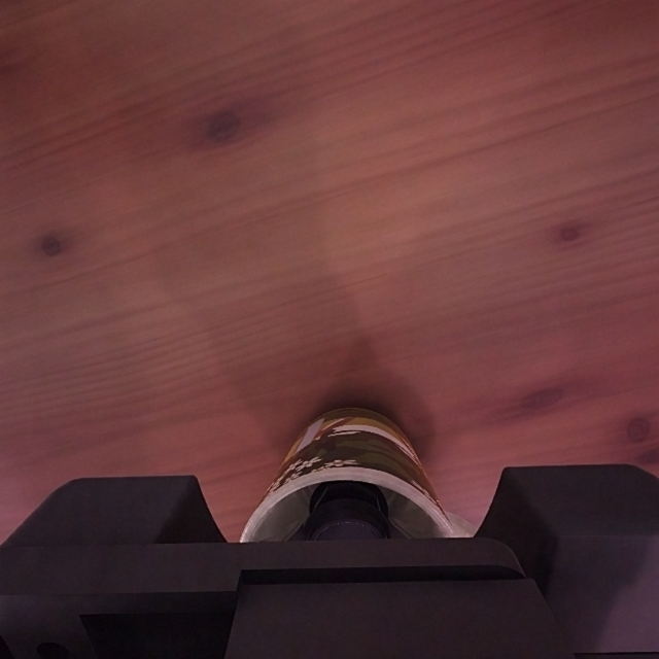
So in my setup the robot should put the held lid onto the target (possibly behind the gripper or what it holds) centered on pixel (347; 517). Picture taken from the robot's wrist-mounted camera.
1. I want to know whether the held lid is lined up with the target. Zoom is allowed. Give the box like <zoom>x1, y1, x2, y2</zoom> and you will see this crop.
<zoom>240, 450, 410, 620</zoom>
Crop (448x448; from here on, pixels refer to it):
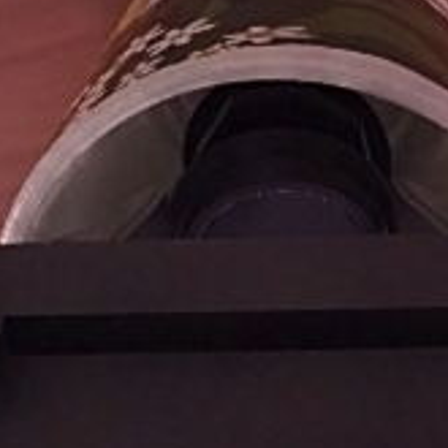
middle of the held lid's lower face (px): [281, 222]
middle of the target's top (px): [284, 178]
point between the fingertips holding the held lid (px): [274, 206]
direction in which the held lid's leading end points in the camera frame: [0.01, -0.27, 0.96]
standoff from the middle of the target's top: 9.1 mm
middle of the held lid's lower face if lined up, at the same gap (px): [282, 217]
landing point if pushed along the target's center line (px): [283, 183]
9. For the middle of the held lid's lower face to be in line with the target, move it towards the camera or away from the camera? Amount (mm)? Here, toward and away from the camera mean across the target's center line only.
towards, 1.0 mm
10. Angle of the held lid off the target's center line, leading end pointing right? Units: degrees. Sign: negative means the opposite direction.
-5
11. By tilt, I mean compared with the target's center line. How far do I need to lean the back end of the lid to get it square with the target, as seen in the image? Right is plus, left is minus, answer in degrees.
-5°
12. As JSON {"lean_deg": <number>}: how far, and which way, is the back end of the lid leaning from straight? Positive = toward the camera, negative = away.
{"lean_deg": -9}
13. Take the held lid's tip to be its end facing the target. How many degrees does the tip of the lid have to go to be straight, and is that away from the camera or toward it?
9°, away from the camera
